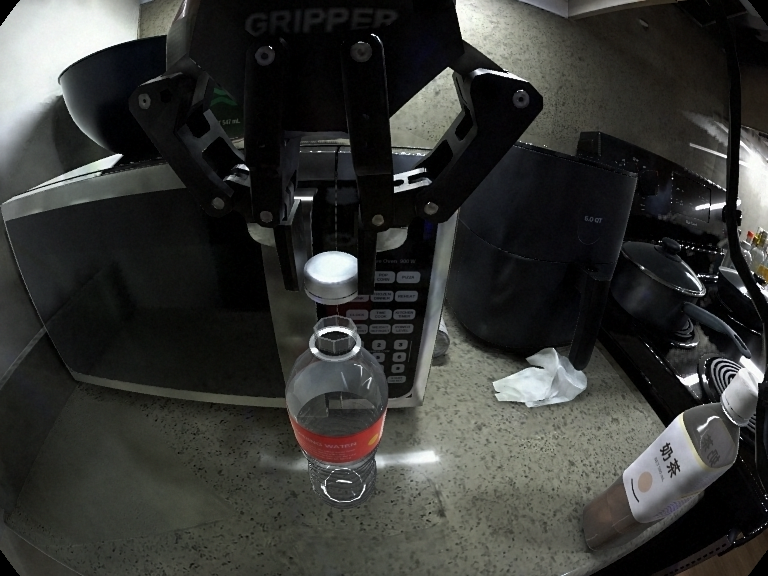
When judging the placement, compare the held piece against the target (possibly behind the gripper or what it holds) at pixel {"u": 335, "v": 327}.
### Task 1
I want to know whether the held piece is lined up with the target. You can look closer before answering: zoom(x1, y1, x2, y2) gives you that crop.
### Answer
zoom(270, 250, 390, 370)
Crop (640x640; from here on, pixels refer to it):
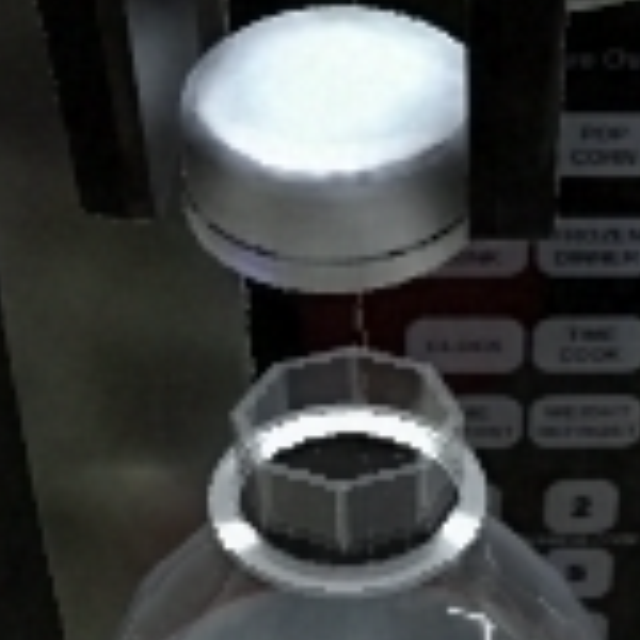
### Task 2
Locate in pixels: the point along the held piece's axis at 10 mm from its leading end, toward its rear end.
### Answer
[332, 102]
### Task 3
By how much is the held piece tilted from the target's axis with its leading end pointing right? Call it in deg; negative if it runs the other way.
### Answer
1
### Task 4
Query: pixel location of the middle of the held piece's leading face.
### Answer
[337, 191]
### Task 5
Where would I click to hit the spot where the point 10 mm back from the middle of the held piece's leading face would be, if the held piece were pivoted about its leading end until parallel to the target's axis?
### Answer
[334, 93]
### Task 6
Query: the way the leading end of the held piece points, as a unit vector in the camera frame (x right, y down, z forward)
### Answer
[-0.05, 0.77, 0.63]
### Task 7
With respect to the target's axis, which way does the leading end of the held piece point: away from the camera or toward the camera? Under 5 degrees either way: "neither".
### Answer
away
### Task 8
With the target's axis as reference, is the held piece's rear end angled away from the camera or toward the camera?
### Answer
toward
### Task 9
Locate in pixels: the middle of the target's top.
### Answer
[347, 414]
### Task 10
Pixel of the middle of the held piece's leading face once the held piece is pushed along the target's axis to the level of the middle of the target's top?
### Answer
[345, 415]
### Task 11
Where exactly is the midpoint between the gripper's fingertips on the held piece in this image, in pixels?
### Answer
[330, 153]
